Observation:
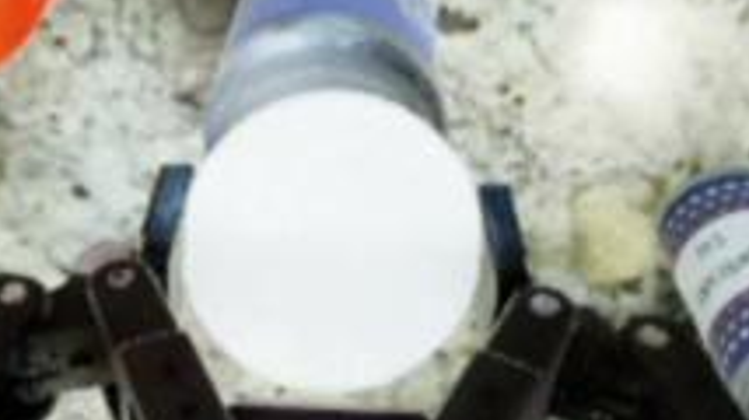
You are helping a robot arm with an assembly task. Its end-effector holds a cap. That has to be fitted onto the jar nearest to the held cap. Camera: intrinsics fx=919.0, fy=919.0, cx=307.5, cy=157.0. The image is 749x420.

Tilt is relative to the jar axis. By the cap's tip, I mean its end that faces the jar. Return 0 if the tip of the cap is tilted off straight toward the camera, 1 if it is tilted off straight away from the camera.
1
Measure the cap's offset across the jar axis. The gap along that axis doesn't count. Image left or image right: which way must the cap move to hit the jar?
Image left
